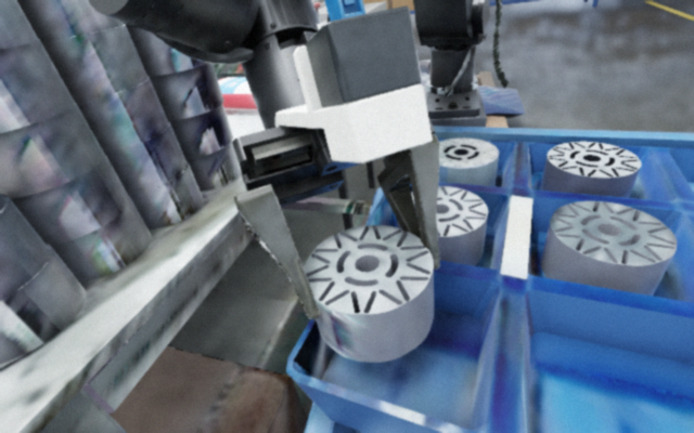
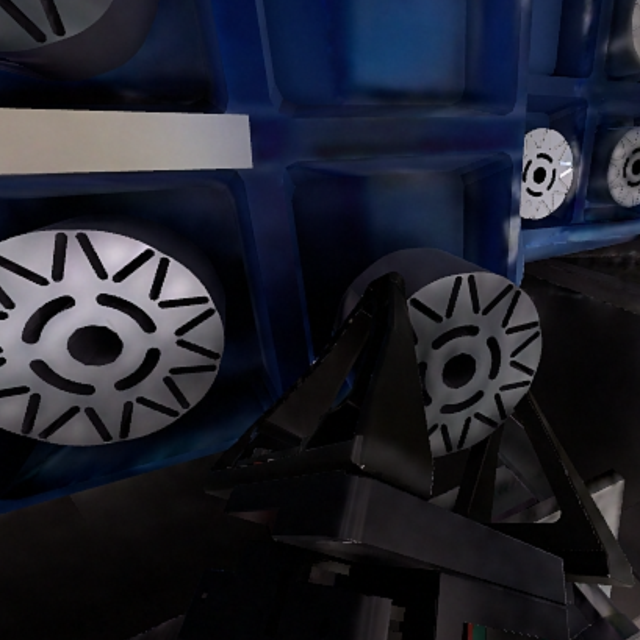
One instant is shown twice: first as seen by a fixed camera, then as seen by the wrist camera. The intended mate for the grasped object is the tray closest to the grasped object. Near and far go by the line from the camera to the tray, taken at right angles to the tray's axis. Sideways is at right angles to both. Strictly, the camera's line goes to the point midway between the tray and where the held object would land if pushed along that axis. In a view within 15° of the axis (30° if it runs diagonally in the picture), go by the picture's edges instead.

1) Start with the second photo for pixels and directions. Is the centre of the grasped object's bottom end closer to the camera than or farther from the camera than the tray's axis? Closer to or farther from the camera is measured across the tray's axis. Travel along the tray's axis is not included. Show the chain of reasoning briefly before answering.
The second photo: leading end at (413, 328), tray at (414, 285)
The first photo: leading end at (374, 310), tray at (402, 323)
Let g be the gap along the axis, d the offset away from the second photo's camera, and s the offset downward in the second photo
s ≈ 15.5 mm
In the second photo it looks 10.5 mm out along the axis: 0.49 g + 0.87 d - 0.08 s = 10.5
In the first photo it looks 8.6 mm out along the axis: 0.62 g - 0.36 d + 0.7 s = 8.6
Solving: g = 3.2 mm, d = 11.7 mm
So: Farther

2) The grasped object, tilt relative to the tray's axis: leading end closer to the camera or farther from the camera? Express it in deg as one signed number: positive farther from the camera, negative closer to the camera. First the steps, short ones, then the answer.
If it were straight, the grasped object would be seen about 33° from end-on
It's seen about 34° from end-on
Its back end leans 34 - 33 = 1° farther from the camera, so its leading end points closer to the camera
So: -1
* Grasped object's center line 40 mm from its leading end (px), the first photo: (367, 264)
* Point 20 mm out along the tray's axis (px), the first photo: (401, 301)
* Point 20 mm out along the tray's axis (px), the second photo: (435, 298)
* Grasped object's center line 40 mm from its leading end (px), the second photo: (458, 370)
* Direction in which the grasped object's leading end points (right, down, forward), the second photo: [-0.39, -0.33, 0.86]
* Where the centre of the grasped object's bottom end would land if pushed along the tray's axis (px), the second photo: (410, 325)
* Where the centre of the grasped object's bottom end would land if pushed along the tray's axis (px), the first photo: (374, 313)
